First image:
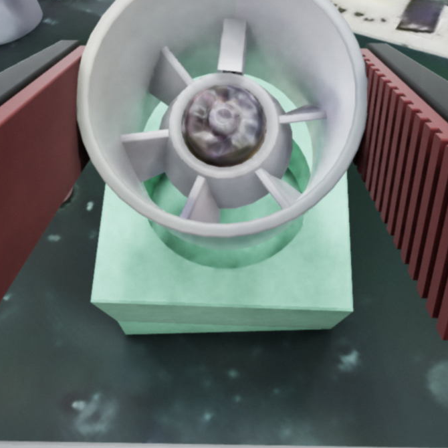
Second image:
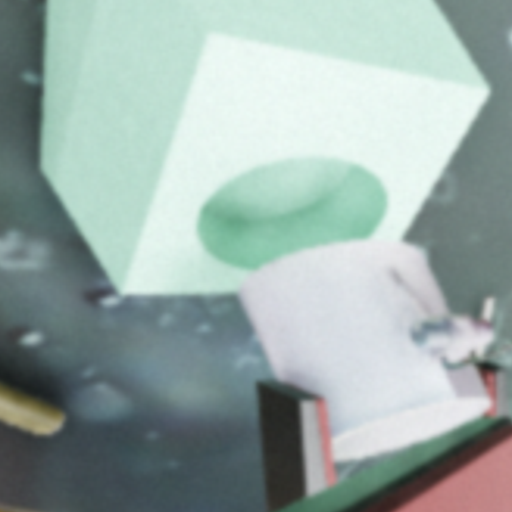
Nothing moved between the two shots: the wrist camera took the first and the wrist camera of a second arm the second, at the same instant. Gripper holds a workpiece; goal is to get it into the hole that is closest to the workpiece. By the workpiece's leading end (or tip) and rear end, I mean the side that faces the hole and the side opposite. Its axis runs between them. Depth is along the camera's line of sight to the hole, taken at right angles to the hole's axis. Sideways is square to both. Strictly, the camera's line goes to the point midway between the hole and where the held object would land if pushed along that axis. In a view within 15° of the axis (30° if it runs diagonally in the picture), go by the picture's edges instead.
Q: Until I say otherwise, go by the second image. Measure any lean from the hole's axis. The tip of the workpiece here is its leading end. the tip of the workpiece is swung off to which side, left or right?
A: right

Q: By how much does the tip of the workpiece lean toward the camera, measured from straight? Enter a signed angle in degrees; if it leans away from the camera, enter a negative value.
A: 11°

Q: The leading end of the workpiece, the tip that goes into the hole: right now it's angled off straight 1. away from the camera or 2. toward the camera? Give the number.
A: 2
